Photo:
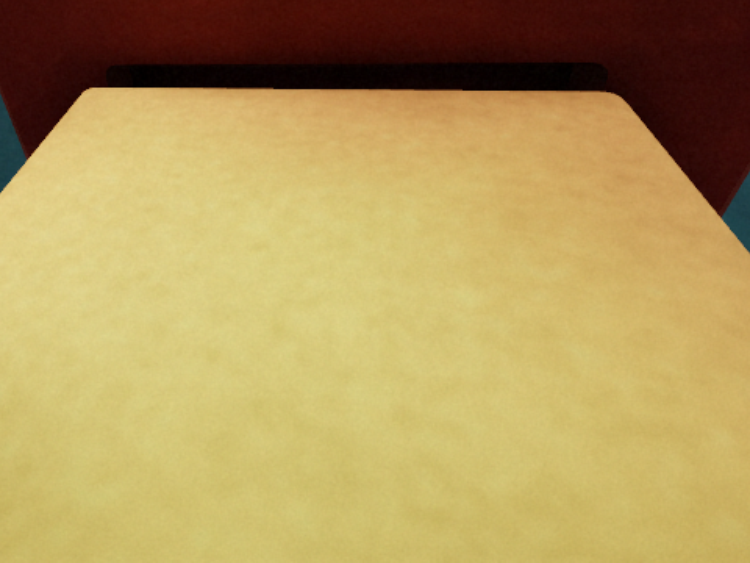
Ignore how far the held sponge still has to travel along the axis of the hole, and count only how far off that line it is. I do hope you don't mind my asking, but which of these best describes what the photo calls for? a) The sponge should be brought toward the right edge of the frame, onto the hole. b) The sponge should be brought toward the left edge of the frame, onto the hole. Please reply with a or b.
a
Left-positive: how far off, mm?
1.0 mm
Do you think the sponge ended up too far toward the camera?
Yes
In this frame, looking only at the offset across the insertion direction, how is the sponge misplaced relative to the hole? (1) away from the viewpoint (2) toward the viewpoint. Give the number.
2
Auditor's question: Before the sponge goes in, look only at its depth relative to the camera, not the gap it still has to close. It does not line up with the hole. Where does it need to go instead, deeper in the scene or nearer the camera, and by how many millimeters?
Deeper in the scene, 1.9 mm
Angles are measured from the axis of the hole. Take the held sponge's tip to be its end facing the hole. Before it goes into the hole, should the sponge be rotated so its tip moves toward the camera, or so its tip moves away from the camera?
It should be rotated so its tip moves toward the camera.
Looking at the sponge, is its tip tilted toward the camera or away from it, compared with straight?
away
